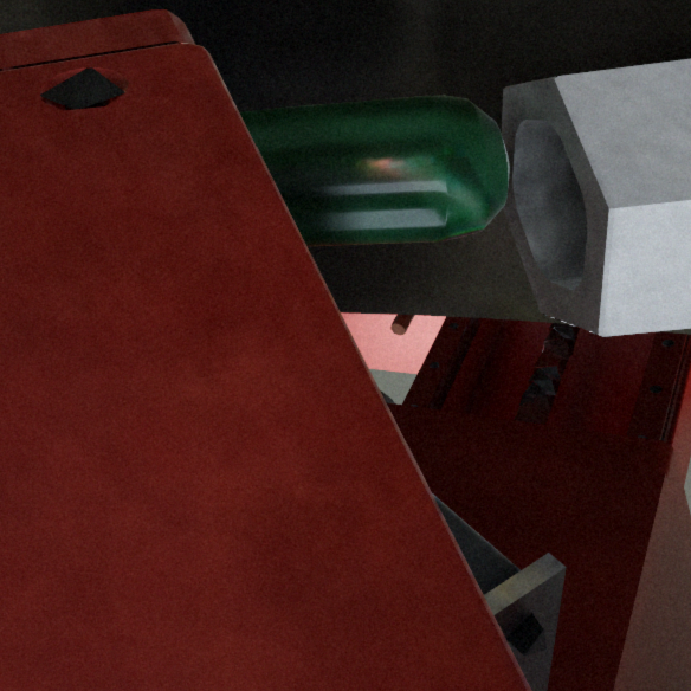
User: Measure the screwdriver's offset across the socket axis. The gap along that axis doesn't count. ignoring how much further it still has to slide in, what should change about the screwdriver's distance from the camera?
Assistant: make it closer
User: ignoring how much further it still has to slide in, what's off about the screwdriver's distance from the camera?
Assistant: it's too far
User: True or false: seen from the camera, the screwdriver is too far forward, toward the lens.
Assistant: False
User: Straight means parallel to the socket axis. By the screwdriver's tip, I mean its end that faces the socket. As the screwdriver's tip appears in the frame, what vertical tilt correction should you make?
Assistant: Tip tilted up
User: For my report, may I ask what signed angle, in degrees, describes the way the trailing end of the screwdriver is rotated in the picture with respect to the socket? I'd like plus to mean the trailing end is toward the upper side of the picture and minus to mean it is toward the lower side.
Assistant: +4°
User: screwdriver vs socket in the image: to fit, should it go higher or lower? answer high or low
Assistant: low
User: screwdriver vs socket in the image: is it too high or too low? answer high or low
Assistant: high
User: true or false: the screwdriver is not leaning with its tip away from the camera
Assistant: true
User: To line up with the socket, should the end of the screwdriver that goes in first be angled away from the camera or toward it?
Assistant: away
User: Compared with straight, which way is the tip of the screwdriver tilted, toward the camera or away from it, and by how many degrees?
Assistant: Toward the camera, 5°
